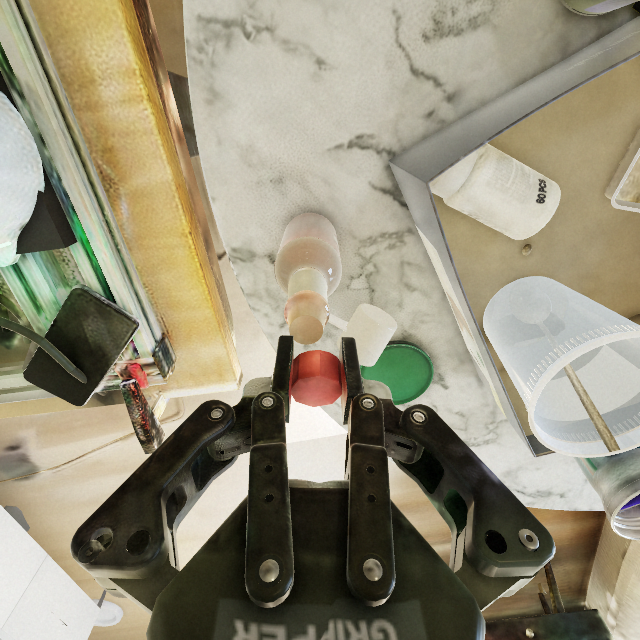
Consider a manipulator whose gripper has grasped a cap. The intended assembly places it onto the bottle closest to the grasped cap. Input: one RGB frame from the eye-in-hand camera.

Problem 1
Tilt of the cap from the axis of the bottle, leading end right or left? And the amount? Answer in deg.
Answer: 0 degrees
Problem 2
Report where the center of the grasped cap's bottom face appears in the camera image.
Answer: (316, 367)
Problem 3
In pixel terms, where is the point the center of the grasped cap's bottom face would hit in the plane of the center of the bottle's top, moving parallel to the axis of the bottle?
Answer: (316, 342)
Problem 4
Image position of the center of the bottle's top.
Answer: (306, 330)
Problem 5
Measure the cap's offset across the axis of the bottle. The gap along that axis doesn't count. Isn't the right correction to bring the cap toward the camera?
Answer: Yes
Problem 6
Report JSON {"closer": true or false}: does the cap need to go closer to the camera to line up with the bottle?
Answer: {"closer": true}
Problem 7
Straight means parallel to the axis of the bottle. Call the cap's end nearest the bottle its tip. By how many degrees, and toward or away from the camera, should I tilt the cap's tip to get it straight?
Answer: 15 degrees, away from the camera.
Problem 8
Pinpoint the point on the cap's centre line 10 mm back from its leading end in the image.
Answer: (316, 383)
